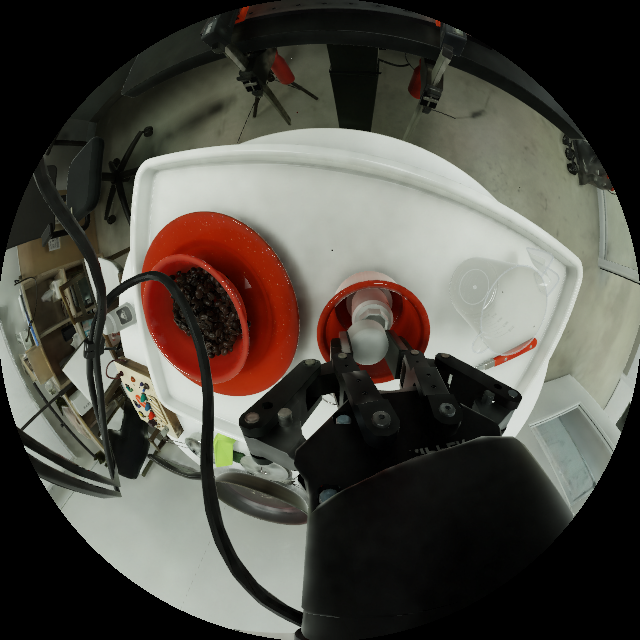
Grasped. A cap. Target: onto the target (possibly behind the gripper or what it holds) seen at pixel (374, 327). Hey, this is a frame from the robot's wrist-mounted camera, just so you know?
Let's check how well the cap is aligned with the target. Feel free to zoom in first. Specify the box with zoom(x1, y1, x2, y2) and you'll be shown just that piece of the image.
zoom(310, 300, 410, 400)
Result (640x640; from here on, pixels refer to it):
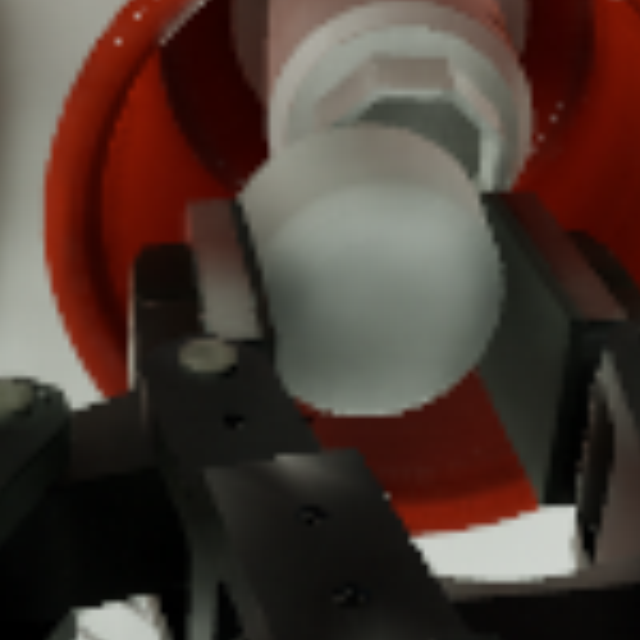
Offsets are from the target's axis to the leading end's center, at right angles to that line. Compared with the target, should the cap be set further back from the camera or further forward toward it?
Further forward
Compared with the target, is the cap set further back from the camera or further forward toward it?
Further back
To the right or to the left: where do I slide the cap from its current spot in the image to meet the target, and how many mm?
To the right, 8 mm
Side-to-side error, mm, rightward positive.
-8 mm
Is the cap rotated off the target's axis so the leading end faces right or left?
left
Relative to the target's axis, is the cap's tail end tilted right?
yes
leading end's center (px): (355, 249)
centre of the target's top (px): (412, 178)
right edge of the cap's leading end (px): (484, 223)
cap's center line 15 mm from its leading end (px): (378, 309)
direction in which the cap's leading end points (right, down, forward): [0.01, -0.37, 0.93]
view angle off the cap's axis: 28.6°
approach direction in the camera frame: [0.15, -0.38, 0.91]
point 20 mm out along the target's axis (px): (424, 250)
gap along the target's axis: 14 mm
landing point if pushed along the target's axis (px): (351, 198)
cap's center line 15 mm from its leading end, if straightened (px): (360, 311)
